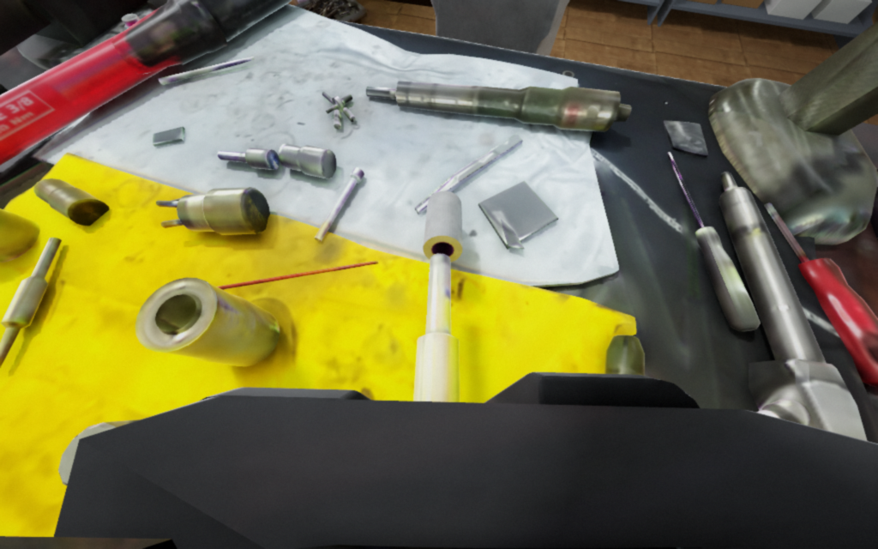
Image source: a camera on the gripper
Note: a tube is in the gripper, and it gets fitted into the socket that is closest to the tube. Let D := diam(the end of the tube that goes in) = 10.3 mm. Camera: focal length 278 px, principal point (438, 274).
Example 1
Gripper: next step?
Tilt the tube's rear end 9° toward the viewer, pivoting on its leading end. Move the tube 1 mm to the right and 5 mm away from the viewer. Then guide it straight in.

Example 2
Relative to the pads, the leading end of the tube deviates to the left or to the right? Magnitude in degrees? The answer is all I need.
0°
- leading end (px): (440, 258)
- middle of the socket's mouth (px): (442, 250)
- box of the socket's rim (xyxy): [432, 242, 453, 257]
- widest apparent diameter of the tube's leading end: 20 px
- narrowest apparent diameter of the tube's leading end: 11 px
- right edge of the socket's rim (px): (453, 250)
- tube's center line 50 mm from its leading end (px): (437, 363)
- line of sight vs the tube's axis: 56°
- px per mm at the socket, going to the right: 1.9
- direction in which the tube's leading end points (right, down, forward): [0.02, -0.86, 0.51]
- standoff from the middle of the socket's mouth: 11 mm
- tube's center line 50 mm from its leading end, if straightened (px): (435, 356)
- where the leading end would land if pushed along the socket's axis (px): (440, 243)
